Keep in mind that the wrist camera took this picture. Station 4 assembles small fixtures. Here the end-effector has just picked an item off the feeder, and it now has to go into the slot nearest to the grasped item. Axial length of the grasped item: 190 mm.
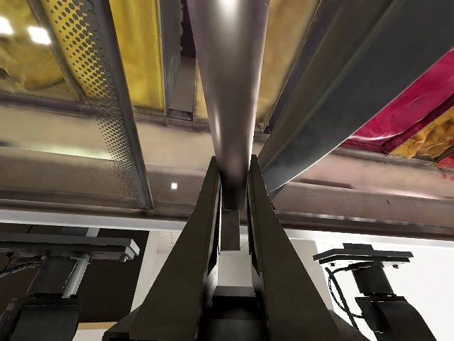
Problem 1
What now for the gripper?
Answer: Tilt the item's tail end 14 degrees right and 8 degrees down in the image, pivoting on its leading end. Shift the item 10 mm left and 2 mm down in the image. Then push it straight in.
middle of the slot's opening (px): [222, 211]
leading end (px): [234, 208]
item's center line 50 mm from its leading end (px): [233, 182]
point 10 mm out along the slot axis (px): [224, 209]
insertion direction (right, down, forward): [-0.19, 0.36, 0.91]
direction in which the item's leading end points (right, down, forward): [0.05, 0.49, 0.87]

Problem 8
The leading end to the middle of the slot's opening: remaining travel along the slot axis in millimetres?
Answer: Hard to tell when looking along the axis: roughly 0 to 16 mm. A look from the side would help.
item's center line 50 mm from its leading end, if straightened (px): [254, 193]
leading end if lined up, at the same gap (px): [223, 210]
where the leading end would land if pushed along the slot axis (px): [233, 209]
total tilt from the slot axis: 16 degrees
